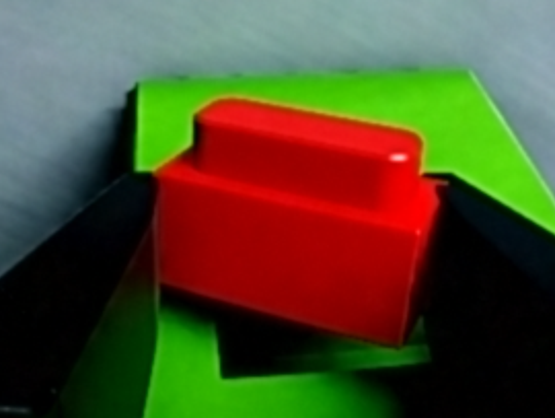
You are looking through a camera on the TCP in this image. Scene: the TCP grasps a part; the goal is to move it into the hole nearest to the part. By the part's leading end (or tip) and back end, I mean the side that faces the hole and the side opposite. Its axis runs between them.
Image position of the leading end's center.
(292,288)
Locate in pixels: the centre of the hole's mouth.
(349,324)
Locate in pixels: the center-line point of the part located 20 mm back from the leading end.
(302,138)
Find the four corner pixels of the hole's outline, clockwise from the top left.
(212,291), (458,274), (493,355), (221,379)
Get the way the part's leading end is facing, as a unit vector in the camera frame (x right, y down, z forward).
[-0.02, 0.94, 0.34]
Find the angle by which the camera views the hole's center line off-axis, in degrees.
48°
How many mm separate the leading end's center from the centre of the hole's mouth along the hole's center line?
6.0 mm
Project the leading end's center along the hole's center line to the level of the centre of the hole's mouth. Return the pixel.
(290,323)
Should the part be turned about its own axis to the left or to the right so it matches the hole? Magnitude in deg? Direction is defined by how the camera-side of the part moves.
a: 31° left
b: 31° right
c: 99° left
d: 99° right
b
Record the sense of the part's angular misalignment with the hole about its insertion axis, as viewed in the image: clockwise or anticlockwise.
clockwise
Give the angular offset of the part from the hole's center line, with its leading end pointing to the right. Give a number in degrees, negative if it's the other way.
0
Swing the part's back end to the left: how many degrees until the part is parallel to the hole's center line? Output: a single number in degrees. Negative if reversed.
0
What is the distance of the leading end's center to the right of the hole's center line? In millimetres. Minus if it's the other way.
-7.6
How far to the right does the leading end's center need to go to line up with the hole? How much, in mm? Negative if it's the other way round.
7.6
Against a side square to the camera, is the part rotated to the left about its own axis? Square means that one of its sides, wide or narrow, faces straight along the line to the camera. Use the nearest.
Yes
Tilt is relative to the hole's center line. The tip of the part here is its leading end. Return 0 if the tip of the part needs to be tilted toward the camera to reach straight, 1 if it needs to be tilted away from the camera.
1
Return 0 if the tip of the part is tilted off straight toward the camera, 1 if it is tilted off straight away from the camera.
0
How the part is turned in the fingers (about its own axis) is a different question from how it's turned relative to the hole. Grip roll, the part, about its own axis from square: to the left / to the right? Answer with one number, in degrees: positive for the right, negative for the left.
-28
